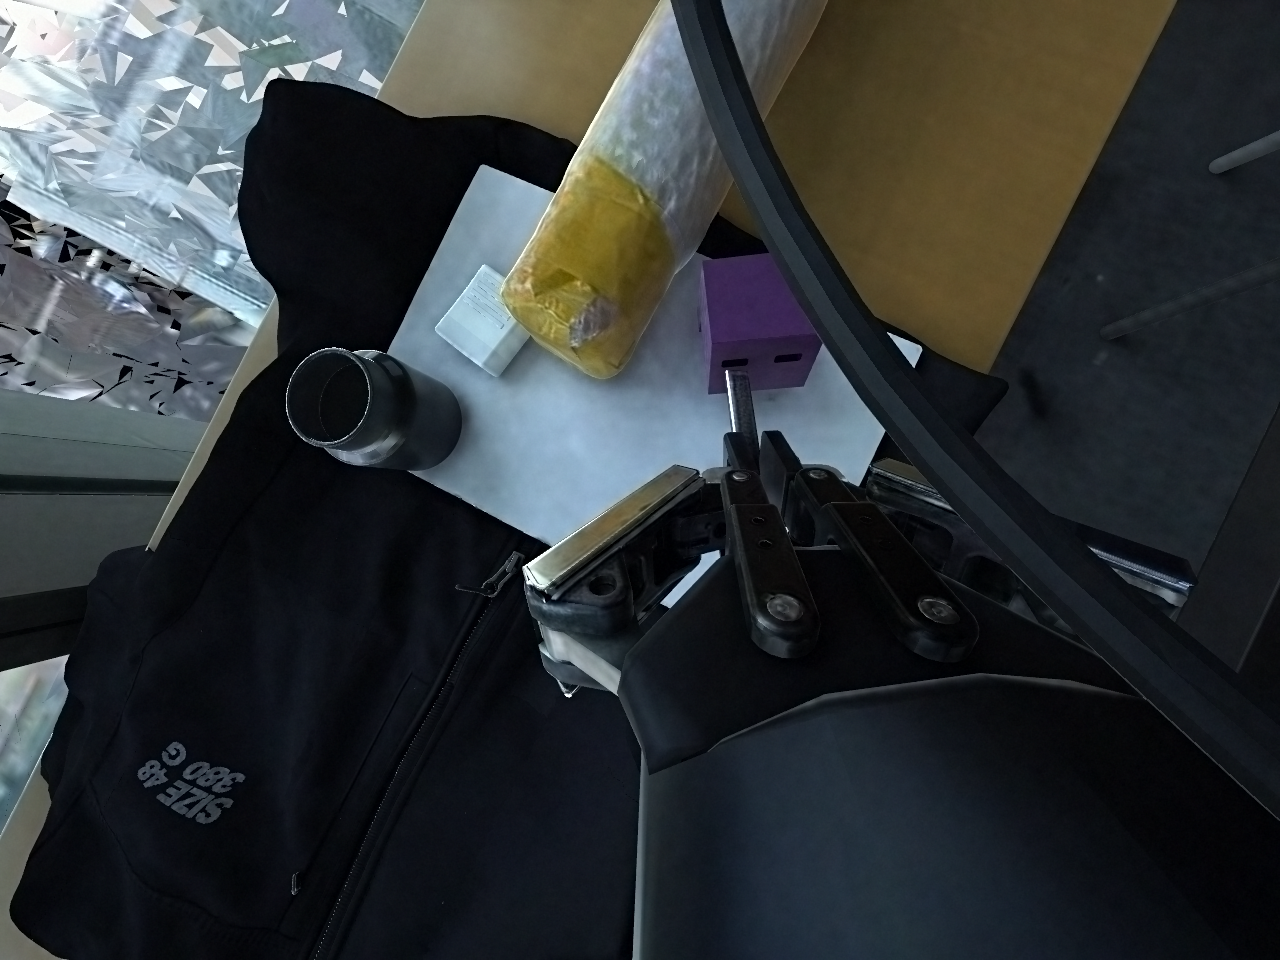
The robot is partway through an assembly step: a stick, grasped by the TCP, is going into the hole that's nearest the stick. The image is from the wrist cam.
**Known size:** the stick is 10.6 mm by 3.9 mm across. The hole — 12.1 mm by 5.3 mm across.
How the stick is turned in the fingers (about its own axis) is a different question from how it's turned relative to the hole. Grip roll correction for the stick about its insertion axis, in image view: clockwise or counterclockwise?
counterclockwise

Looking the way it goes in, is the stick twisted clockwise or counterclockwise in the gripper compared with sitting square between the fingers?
It's twisted clockwise in the gripper.

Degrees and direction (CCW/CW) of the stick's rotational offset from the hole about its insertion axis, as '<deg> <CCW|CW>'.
13.0 CW

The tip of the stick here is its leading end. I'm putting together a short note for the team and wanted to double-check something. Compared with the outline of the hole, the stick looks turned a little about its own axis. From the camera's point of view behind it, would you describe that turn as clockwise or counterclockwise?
Clockwise
